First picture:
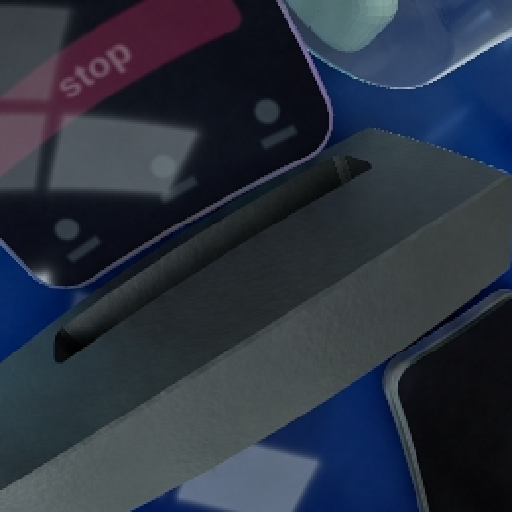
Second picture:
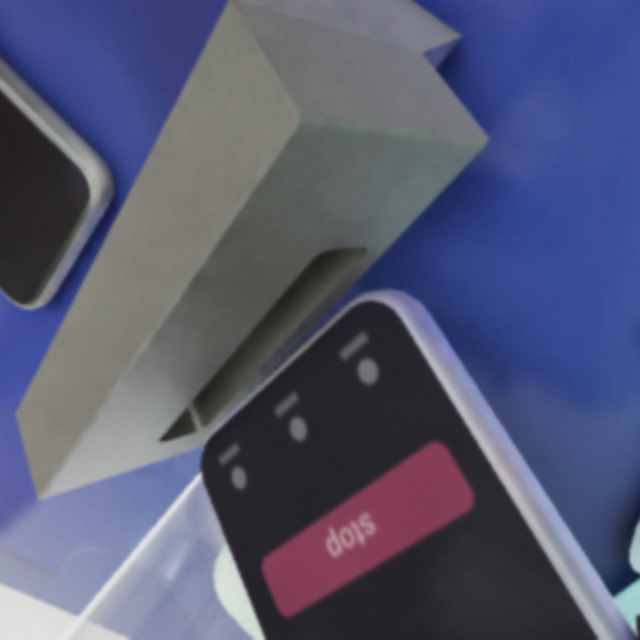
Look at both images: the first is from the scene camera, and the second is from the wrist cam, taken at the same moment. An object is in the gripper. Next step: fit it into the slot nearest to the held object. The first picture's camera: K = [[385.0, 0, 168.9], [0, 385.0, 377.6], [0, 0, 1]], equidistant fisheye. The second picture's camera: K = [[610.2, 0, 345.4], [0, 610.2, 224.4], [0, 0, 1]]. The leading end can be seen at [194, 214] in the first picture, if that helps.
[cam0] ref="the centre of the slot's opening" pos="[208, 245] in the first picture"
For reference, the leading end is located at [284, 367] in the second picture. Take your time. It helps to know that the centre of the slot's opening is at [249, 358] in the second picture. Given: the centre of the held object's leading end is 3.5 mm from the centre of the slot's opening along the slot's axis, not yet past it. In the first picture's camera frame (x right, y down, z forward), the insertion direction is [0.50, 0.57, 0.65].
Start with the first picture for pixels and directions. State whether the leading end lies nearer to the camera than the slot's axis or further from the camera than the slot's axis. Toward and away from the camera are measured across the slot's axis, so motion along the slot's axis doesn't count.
further

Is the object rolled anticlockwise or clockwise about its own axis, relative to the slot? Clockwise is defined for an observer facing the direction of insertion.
clockwise

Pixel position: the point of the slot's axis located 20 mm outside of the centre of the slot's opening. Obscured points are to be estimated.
[159, 166]

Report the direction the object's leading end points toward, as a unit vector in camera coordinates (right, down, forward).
[0.51, 0.57, 0.64]

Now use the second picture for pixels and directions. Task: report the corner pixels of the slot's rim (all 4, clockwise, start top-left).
[320, 249], [372, 245], [202, 430], [155, 444]

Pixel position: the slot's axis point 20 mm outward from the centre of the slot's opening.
[286, 440]

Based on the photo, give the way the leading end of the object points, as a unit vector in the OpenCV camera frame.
[-0.48, -0.77, 0.43]

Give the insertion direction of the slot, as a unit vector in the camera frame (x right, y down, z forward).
[-0.46, -0.78, 0.43]

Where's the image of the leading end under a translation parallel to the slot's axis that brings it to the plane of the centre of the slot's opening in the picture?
[278, 355]

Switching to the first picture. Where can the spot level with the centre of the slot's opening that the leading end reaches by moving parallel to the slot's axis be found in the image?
[201, 226]

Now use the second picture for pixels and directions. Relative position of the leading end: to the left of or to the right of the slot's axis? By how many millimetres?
right, 6 mm

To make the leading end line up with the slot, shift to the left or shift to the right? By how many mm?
left, 6 mm
